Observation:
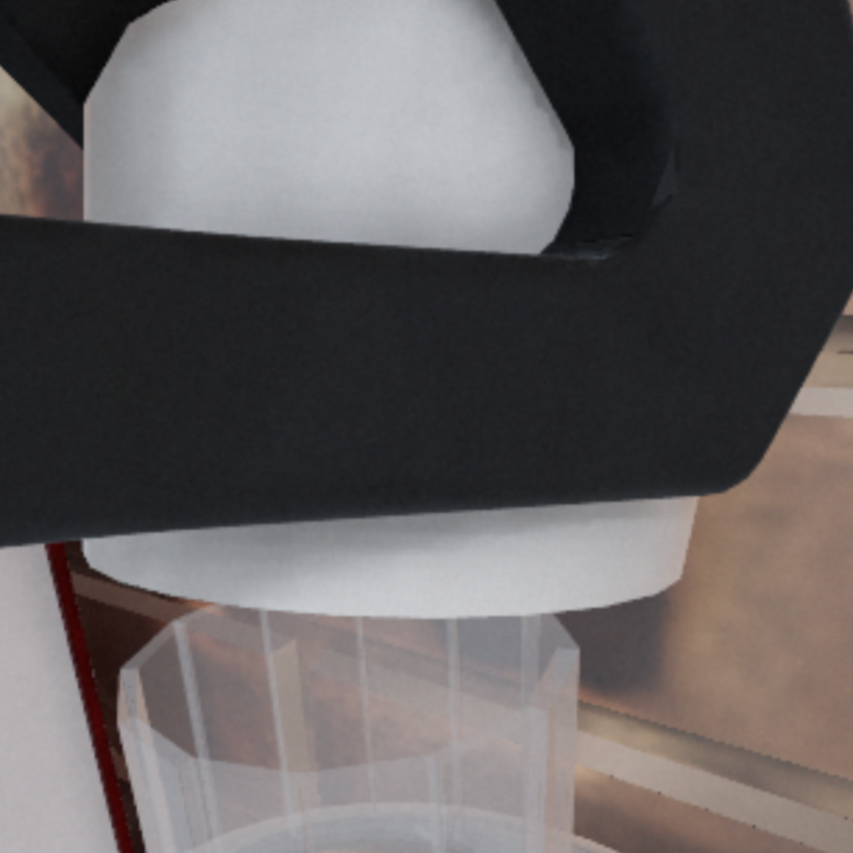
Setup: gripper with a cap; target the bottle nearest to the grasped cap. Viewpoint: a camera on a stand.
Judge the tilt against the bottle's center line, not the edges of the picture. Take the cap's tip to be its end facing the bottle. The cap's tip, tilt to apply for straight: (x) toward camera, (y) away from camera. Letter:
y

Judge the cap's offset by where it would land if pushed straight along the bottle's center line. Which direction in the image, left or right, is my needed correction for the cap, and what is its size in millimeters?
Left, 3.0 mm

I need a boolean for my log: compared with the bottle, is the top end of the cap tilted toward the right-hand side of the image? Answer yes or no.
yes

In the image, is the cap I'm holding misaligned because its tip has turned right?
No
